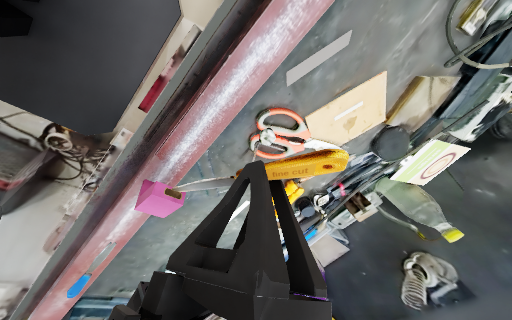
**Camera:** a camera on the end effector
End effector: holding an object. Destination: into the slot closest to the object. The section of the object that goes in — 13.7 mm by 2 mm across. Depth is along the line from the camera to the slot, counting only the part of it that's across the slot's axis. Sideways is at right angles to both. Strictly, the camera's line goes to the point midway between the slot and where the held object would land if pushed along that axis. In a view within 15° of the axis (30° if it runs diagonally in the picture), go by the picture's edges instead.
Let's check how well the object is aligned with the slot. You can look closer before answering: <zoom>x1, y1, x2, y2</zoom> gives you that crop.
<zoom>120, 120, 220, 220</zoom>
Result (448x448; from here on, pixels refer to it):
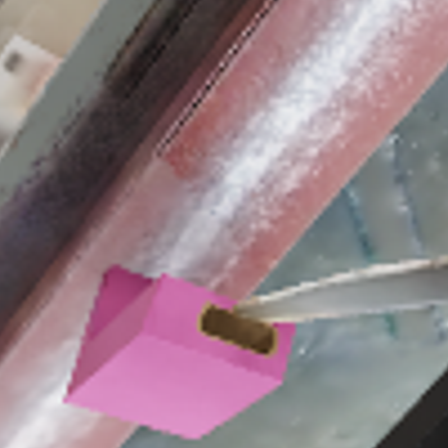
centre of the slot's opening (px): [239, 330]
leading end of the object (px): [241, 313]
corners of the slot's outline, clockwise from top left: [207, 303], [277, 330], [270, 356], [198, 331]
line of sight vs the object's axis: 27°
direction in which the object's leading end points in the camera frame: [-0.77, 0.18, 0.61]
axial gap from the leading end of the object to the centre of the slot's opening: 2.6 mm
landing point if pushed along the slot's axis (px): [236, 317]
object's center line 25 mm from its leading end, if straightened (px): [290, 274]
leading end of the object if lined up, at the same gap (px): [244, 326]

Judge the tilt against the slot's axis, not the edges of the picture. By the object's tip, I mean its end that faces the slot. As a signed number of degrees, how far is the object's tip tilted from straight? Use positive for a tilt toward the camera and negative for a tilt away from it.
-10°

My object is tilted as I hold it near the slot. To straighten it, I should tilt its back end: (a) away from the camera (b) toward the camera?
a

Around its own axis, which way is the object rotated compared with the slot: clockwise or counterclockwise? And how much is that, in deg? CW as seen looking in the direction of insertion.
1° clockwise

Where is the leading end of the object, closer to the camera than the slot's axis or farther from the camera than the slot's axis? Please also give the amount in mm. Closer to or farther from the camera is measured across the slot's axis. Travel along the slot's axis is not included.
1.8 mm farther

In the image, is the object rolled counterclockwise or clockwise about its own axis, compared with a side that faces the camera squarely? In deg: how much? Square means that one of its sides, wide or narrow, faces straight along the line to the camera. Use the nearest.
33° clockwise

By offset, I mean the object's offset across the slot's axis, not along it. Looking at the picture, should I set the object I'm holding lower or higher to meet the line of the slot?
lower

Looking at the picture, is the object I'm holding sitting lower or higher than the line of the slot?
higher
